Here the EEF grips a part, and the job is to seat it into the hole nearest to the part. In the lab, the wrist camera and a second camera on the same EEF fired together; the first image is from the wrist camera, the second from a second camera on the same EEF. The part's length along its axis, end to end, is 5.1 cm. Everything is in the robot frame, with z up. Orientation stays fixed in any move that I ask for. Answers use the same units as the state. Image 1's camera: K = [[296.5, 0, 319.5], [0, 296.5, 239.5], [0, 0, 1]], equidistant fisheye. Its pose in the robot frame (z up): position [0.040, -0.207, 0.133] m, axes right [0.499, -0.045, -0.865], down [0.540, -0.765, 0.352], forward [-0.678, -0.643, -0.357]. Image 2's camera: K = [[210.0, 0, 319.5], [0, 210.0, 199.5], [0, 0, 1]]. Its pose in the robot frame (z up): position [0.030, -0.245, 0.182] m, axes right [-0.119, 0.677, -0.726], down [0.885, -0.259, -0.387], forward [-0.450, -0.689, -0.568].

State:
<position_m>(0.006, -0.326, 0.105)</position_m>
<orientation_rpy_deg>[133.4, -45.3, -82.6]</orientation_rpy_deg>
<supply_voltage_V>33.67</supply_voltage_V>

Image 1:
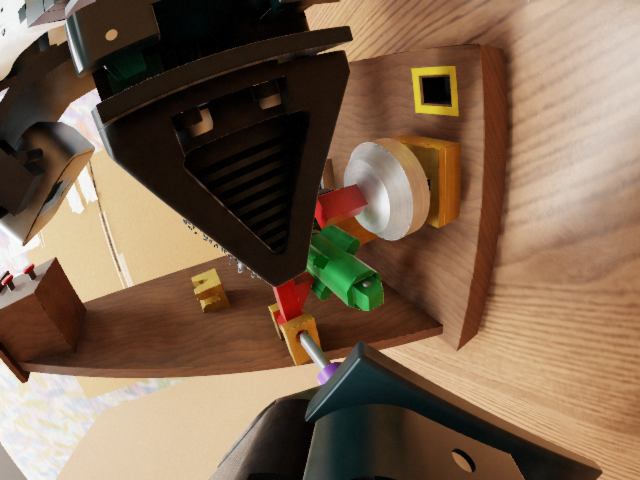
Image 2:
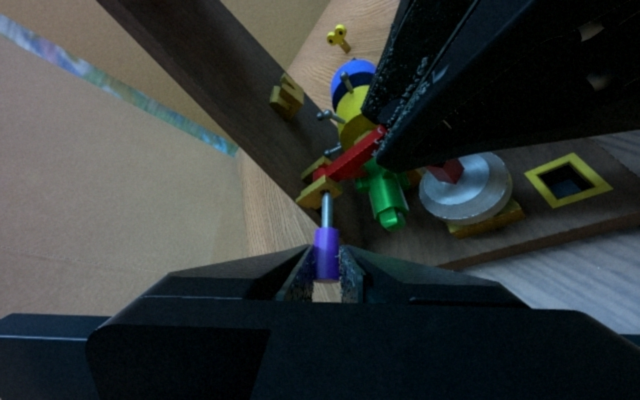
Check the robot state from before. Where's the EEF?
(0.006, -0.326, 0.105)

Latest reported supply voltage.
33.67 V
